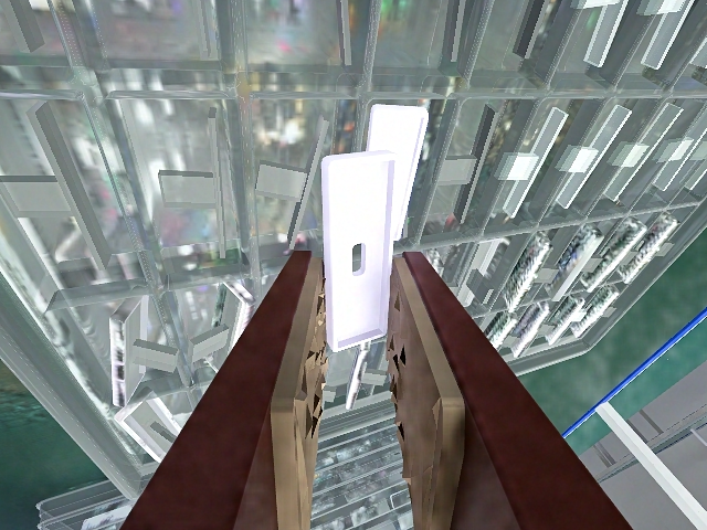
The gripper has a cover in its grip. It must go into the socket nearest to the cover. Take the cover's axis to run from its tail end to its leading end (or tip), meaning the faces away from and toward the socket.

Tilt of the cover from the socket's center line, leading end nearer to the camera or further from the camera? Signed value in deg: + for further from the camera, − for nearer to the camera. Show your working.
Leading end at (354, 256)
10 mm back along its center line: (384, 283)
If it were straight, that would be at (377, 296)
The difference has a component of 6.6 px nearer to the camera
At about 3.79 px/mm, that's 6.6 / 3.79 = 1.7 mm
Its tail end leans asin(1.7 / 10) = 10° that way, so its leading end points further from the camera
Answer: 10
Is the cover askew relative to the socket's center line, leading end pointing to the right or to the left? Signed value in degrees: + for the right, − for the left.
-10
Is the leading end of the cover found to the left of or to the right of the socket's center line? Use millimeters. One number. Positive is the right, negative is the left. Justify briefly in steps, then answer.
Leading end at (354, 256), socket at (303, 195)
Gap along the axis ≈ 24.1 mm
Pushed straight in, it lands at (315, 185)
Its miss has a component of 15.0 px to the right
Scale that way ≈ 4.54 px/mm
Offset = 15.0 / 4.54 = 3.3 mm
Answer: 3.3
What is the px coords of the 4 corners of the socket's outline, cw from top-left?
(248, 99), (360, 99), (339, 258), (259, 270)
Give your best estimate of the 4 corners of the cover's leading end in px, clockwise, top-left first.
(319, 155), (390, 148), (379, 326), (325, 344)
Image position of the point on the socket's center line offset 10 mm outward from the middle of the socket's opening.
(316, 221)
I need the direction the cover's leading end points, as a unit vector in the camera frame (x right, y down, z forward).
[-0.45, -0.45, 0.77]
